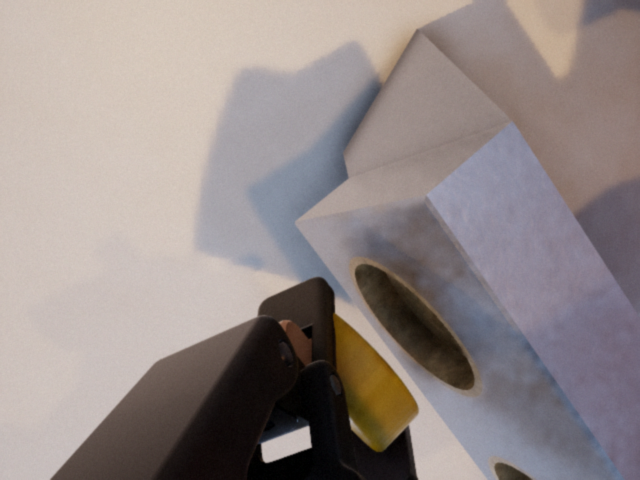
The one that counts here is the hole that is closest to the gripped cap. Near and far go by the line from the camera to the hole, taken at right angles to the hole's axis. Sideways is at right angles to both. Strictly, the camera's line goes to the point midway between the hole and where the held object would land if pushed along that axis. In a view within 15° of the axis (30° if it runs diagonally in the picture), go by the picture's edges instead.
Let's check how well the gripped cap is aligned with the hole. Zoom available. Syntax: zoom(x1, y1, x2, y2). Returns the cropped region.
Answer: zoom(330, 240, 570, 480)
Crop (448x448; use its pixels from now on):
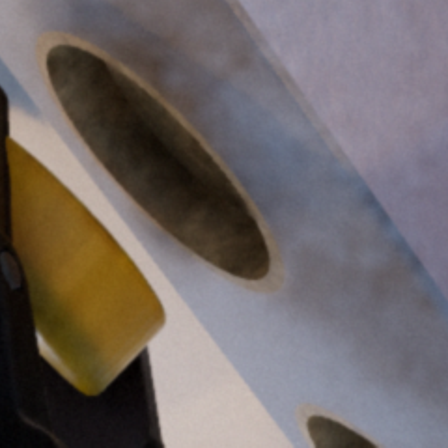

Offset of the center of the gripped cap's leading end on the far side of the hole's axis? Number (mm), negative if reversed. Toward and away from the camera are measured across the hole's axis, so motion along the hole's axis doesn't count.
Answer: 15

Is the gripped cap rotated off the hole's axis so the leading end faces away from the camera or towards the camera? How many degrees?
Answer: 3° towards

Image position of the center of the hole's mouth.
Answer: (150, 162)

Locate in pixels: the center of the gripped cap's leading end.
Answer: (69, 216)

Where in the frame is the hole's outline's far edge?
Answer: (122, 187)

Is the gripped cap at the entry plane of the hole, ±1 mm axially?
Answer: No

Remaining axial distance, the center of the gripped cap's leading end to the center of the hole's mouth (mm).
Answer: 11 mm

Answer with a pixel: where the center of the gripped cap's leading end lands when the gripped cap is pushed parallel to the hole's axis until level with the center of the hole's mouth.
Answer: (120, 169)

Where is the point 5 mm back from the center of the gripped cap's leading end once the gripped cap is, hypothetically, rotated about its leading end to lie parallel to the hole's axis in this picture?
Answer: (45, 238)
